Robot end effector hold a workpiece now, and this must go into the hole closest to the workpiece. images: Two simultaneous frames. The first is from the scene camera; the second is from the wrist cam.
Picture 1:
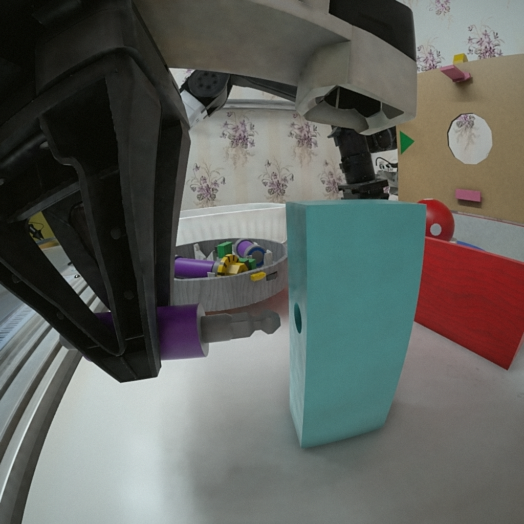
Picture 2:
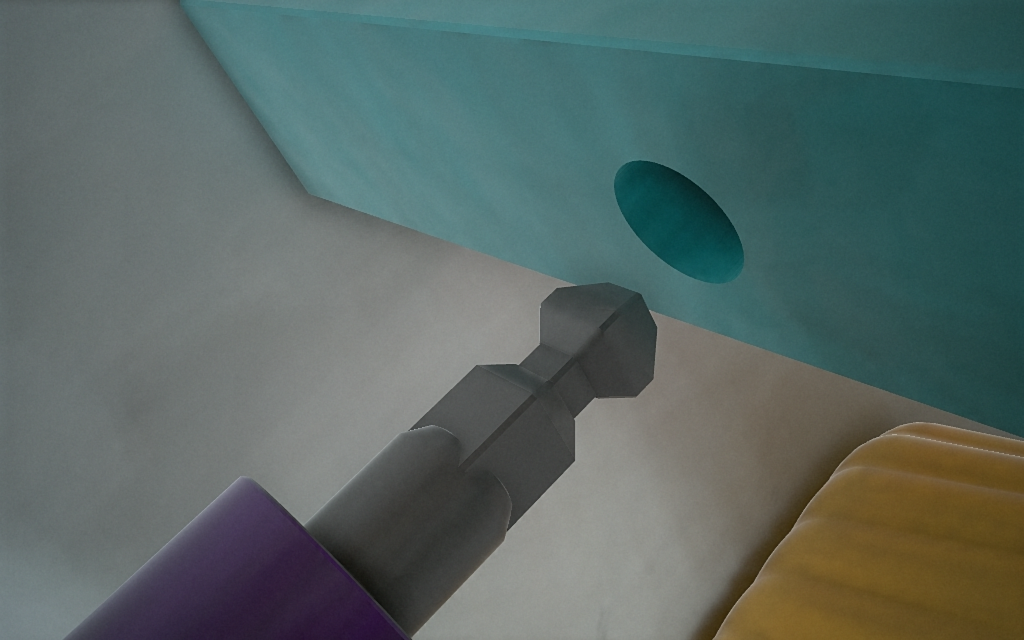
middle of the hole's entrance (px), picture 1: [297, 318]
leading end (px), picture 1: [279, 319]
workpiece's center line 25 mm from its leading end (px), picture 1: [203, 329]
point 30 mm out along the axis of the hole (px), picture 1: [207, 327]
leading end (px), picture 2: [634, 303]
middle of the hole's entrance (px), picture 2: [676, 223]
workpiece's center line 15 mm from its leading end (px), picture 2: [473, 464]
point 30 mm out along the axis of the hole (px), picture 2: [360, 561]
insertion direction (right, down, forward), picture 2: [0.66, -0.68, 0.34]
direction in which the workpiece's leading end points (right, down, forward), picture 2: [0.69, -0.66, 0.31]
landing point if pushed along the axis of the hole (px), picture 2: [692, 240]
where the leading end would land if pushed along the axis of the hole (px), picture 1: [298, 317]
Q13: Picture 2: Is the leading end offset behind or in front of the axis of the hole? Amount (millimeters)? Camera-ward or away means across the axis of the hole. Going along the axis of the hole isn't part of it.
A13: behind, 0.3 mm
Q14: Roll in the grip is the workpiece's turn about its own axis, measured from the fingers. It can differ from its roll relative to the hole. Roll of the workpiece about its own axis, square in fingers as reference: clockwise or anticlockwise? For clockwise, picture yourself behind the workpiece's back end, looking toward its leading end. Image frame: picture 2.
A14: anticlockwise
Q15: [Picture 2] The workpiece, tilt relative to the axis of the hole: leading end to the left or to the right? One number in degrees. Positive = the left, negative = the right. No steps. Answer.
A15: -2
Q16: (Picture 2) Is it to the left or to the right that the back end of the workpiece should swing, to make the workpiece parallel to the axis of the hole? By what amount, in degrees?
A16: right, 2°
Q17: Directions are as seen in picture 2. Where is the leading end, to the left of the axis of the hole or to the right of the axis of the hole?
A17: right
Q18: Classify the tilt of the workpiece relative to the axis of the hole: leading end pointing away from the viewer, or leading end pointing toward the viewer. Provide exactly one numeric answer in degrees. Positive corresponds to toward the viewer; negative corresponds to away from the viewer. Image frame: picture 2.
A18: 1
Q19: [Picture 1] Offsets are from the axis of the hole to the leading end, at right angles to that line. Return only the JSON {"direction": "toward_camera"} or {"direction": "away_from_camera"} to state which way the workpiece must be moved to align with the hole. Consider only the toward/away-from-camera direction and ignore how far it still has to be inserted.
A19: {"direction": "away_from_camera"}
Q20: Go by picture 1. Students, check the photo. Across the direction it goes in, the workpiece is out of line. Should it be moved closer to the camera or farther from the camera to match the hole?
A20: Farther
